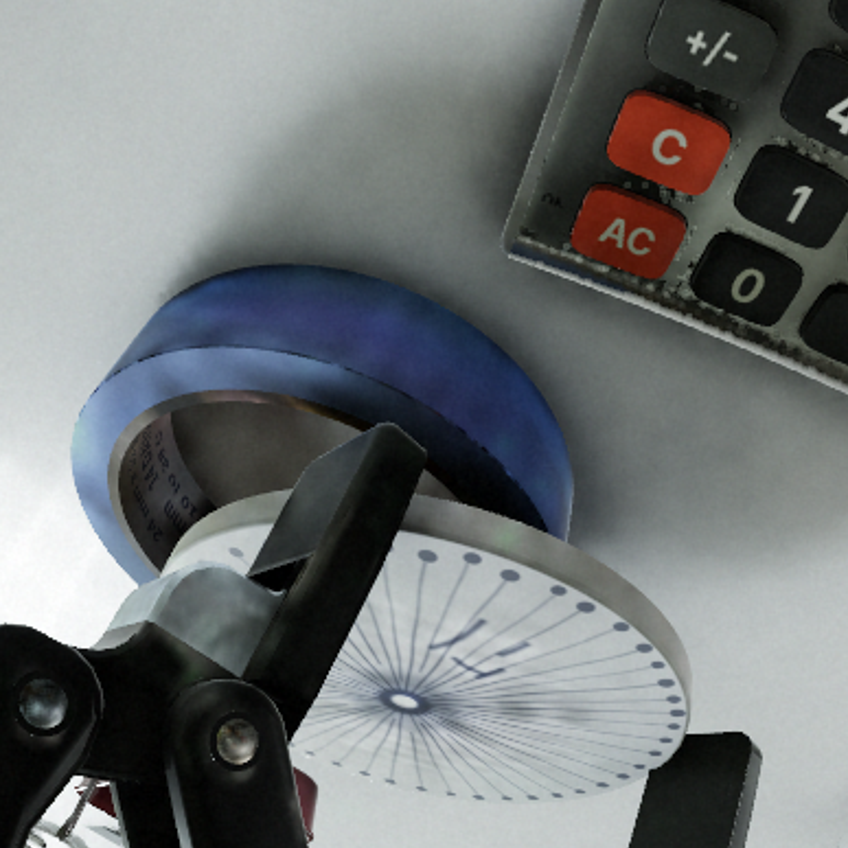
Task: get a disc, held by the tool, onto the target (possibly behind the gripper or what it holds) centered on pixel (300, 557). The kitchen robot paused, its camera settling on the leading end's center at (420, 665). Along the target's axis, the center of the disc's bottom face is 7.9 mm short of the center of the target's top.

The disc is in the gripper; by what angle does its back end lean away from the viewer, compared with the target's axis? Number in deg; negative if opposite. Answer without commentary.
2

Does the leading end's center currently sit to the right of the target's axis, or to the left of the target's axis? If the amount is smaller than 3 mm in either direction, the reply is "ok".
right

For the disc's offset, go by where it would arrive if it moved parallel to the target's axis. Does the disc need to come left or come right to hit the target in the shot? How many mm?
Left, 27.9 mm

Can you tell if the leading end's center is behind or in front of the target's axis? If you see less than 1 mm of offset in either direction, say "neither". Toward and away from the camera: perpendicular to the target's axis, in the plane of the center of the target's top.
behind

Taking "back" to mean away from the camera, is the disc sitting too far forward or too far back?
too far back
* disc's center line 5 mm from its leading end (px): (414, 687)
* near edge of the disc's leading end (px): (501, 508)
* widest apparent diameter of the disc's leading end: 535 px
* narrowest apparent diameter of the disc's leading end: 269 px
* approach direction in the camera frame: [0.26, -0.69, 0.68]
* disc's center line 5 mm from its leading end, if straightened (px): (414, 687)
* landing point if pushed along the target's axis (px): (429, 632)
